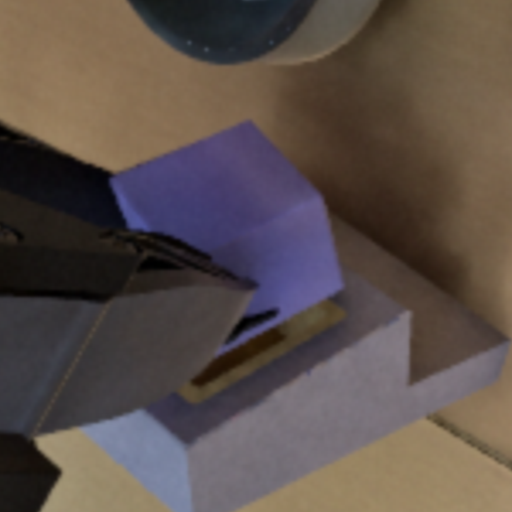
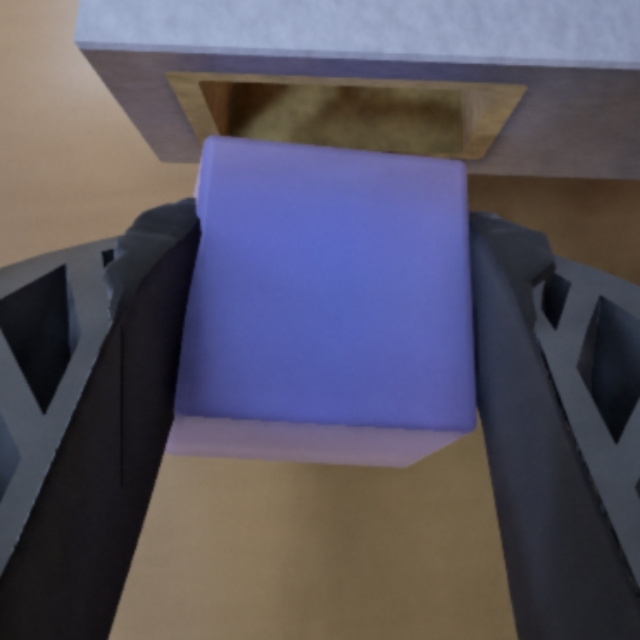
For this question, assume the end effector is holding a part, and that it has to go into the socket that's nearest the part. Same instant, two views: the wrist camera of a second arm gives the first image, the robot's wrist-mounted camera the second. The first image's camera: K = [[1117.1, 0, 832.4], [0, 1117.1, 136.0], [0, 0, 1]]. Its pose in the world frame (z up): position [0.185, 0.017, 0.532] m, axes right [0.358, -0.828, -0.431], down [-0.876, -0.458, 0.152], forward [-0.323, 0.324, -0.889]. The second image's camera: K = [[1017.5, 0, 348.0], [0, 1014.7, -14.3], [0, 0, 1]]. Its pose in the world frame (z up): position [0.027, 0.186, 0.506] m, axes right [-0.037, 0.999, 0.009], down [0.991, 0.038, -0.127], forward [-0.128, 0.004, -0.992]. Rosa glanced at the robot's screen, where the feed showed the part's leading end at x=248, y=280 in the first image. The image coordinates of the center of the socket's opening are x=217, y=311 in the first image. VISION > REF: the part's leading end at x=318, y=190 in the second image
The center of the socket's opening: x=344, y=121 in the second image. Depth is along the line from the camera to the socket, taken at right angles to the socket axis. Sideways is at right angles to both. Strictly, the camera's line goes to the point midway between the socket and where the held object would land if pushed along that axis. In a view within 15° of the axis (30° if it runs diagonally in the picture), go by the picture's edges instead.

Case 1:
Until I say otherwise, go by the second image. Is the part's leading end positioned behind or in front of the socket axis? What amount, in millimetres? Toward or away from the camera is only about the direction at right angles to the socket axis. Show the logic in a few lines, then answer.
The second image: leading end at x=318, y=190, socket at x=344, y=121
The first image: leading end at x=248, y=280, socket at x=217, y=311
Let g be the gap along the axis, d the offset away from the second image's camera, and s the offset to the right in the second image
s ≈ -2.8 mm
In the second image it looks 8.5 mm out along the axis: 0.97 g + 0.25 d = 8.5
In the first image it looks 6.2 mm across the axis (right is positive): 0.85 d - 0.52 s = 6.2
Solving: g = 7.3 mm, d = 5.6 mm
Answer: Behind, 5.6 mm
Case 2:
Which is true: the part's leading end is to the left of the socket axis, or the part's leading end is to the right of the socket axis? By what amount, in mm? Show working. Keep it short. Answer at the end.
Leading end at x=318, y=190, socket at x=344, y=121
Gap along the axis ≈ 7.3 mm
Pushed straight in, it lands at x=320, y=131
Its miss has a component of 23.2 px to the left
Scale that way ≈ 8.18 px/mm
Offset = 23.2 / 8.18 = 2.8 mm
Answer: Left, 2.8 mm
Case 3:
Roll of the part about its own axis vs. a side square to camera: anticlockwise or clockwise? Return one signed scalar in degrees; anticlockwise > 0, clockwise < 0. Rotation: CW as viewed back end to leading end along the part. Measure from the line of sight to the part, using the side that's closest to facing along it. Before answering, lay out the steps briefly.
Across its leading end, its midline runs from x=196, y=178 to x=435, y=201
Square to the camera, that would run from x=196, y=185 to x=439, y=194
So it's rolled about 9° clockwise
Answer: -9
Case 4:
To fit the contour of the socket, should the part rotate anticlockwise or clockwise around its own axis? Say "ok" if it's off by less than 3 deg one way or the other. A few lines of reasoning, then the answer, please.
Across its leading end, its midline runs from x=196, y=178 to x=435, y=201
Matched to the socket, that would run from x=196, y=186 to x=439, y=193
So it's rolled about 10° clockwise
Answer: Anticlockwise
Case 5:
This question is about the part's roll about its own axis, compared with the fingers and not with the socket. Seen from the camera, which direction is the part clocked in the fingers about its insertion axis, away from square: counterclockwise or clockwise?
clockwise
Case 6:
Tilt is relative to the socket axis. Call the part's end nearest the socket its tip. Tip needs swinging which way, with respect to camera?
Toward the camera.
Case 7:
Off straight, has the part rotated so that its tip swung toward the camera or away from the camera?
Away from the camera
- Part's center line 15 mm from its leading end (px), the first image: x=232, y=233
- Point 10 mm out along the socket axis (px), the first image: x=214, y=276
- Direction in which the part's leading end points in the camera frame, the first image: [-0.14, 0.73, 0.67]
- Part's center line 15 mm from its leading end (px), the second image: x=312, y=314
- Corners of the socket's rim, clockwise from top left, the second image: x=196, y=80, x=495, y=91, x=461, y=153, x=224, y=145
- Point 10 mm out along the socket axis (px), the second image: x=341, y=205
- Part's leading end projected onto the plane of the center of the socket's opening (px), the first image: x=249, y=305
